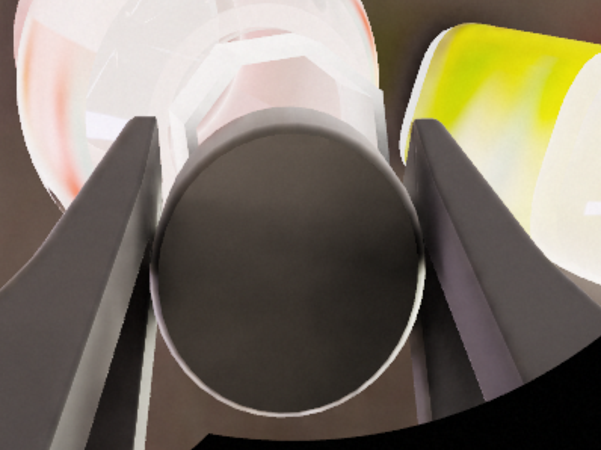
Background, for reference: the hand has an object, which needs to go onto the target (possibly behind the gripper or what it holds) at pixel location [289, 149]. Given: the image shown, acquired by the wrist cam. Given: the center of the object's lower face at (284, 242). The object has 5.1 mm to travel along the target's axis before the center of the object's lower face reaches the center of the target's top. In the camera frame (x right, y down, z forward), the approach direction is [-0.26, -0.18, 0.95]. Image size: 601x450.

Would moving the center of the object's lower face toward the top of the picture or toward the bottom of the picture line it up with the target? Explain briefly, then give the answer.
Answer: Leading end at (284, 242), target at (289, 149)
Gap along the axis ≈ 5.1 mm
Pushed straight on, it lands at (273, 230)
Its miss has a component of 80.0 px toward the bottom of the picture
Scale that way ≈ 7.8 px/mm
Offset = 80.0 / 7.8 = 10.3 mm
Final answer: up

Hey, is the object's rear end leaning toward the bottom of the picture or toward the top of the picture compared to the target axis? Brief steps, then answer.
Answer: Leading end at (284, 242)
10 mm back along its center line: (286, 262)
If it were straight, that would be at (306, 266)
The difference has a component of 4.3 px toward the top of the picture
At about 8.6 px/mm, that's 4.3 / 8.6 = 0.5 mm
Its rear end leans asin(0.5 / 10) = 3° that way, so its leading end points toward the bottom of the picture
Final answer: up

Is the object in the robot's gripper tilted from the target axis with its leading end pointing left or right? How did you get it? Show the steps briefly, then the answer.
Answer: Leading end at (284, 242)
10 mm back along its center line: (286, 262)
If it were straight, that would be at (306, 266)
The difference has a component of 19.3 px left
At about 8.66 px/mm, that's 19.3 / 8.66 = 2.2 mm
Its rear end leans asin(2.2 / 10) = 13° that way, so its leading end points right
Final answer: right
